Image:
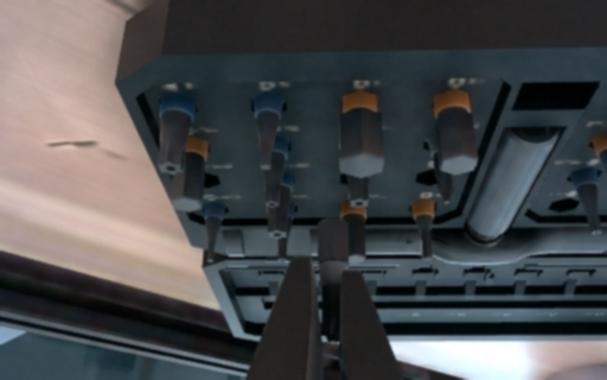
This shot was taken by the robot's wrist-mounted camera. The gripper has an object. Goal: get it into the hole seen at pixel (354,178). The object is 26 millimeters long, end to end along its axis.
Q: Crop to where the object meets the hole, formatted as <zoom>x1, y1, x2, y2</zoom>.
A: <zoom>130, 50, 460, 380</zoom>
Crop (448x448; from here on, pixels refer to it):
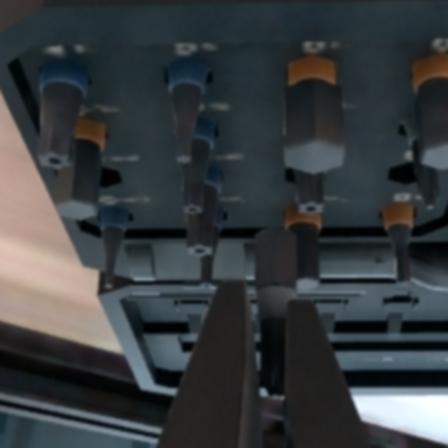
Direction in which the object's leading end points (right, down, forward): [0.02, -0.88, 0.48]
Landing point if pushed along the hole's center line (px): (274, 148)

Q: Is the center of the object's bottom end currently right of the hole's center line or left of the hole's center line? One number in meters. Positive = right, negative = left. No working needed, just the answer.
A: -0.0050

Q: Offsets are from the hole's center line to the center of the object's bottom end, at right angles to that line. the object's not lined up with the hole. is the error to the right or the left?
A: to the left
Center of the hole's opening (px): (304, 174)
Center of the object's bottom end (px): (275, 235)
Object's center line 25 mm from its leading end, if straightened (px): (278, 393)

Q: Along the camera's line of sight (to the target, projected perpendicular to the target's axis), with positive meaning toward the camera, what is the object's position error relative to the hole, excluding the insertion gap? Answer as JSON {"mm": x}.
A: {"mm": 9.1}
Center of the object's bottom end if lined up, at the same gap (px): (307, 258)
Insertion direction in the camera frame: [0.01, -0.88, 0.48]
